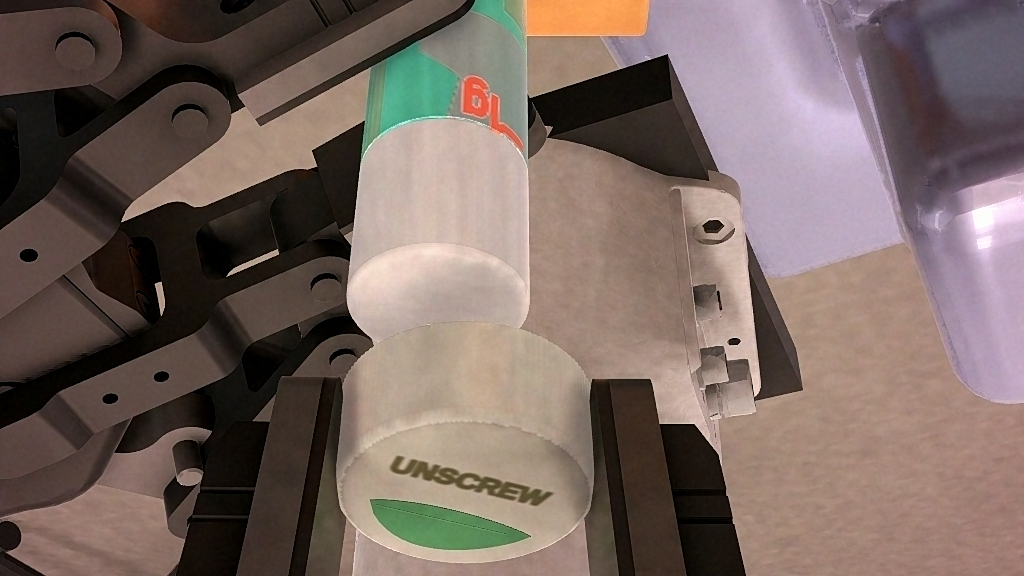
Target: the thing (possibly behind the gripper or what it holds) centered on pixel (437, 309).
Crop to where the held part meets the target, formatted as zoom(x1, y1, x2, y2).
zoom(220, 76, 720, 576)
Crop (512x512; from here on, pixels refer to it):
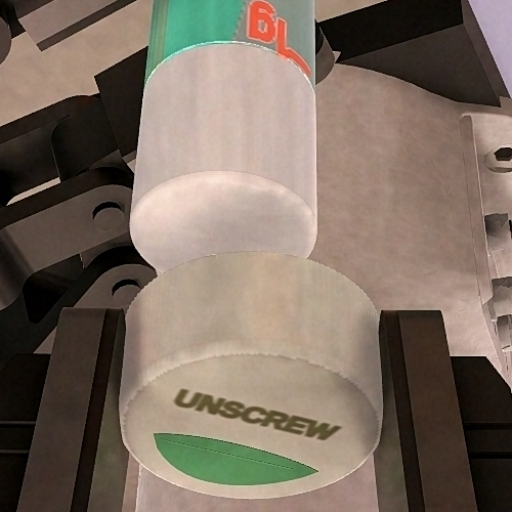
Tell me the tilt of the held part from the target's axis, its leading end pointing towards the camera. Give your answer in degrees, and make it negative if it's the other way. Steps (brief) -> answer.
If it were straight, the held part would be seen about 57° from end-on
It's seen about 52° from end-on
Its tail end leans 57 - 52 = 5° closer to the camera, so its leading end points farther from the camera
Answer: -5
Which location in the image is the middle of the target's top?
[223, 239]
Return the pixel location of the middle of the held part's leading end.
[252, 336]
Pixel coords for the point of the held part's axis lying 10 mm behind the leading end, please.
[251, 403]
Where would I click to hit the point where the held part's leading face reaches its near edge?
[257, 249]
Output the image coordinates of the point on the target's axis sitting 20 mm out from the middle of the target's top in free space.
[216, 371]
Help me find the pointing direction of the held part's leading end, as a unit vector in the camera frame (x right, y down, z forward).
[-0.01, -0.72, 0.69]
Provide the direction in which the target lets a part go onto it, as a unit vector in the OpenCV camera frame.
[0.01, -0.78, 0.62]
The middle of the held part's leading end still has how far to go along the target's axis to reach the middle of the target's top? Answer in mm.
14.9 mm
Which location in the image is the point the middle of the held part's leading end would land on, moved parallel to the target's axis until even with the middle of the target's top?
[256, 240]
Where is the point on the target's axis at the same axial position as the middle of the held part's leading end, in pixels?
[217, 335]
